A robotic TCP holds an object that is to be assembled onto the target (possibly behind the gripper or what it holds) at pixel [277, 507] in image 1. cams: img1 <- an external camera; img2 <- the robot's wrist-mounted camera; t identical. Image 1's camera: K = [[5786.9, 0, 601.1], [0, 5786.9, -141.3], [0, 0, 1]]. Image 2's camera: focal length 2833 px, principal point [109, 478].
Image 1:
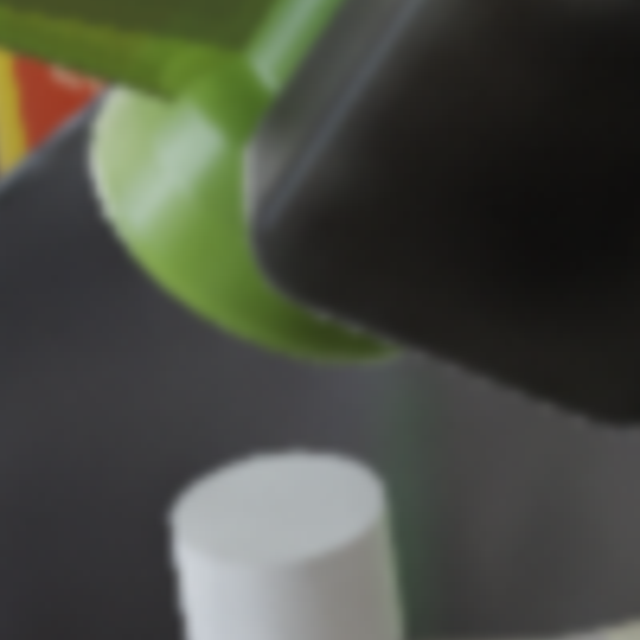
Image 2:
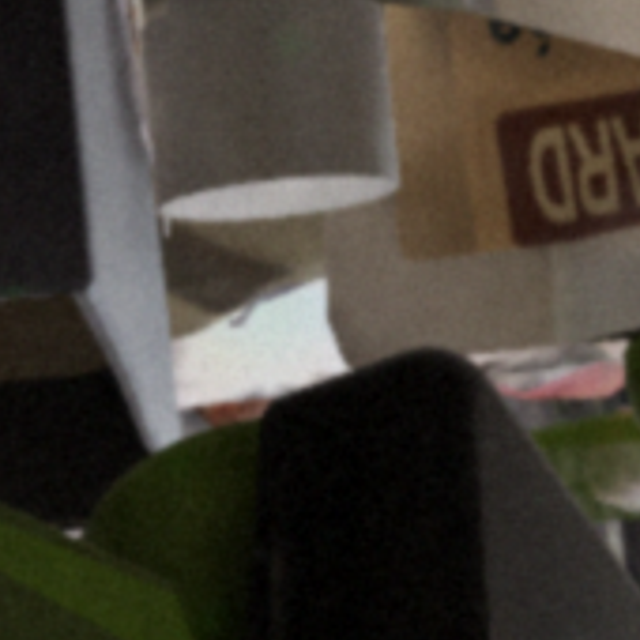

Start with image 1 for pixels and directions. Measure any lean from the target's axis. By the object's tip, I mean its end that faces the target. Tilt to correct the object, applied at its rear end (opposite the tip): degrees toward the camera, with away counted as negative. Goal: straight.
-13.0°
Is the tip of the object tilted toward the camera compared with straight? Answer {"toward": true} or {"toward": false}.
{"toward": false}
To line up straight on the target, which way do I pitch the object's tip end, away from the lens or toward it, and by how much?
Toward the lens, 13.0°
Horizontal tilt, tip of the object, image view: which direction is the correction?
Right
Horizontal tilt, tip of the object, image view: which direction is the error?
Left
